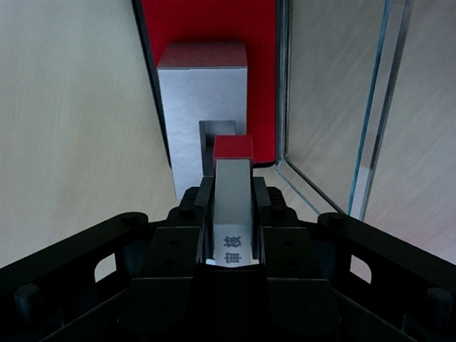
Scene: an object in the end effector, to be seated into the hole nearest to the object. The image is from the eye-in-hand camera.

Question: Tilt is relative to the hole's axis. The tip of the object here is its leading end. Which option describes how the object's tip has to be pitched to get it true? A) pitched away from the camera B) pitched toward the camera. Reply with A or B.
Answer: B

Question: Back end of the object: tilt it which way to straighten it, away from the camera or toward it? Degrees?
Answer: Away from the camera, 4°

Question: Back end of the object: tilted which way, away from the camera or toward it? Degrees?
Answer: Toward the camera, 4°

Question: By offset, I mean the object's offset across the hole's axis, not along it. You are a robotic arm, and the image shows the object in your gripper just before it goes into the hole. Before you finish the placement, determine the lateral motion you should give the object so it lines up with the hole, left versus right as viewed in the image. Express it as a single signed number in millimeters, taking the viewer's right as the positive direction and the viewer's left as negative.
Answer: -9 mm

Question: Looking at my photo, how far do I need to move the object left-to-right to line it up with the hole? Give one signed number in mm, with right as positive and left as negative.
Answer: -9 mm

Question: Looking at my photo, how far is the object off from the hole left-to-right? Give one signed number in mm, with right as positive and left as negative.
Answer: +9 mm
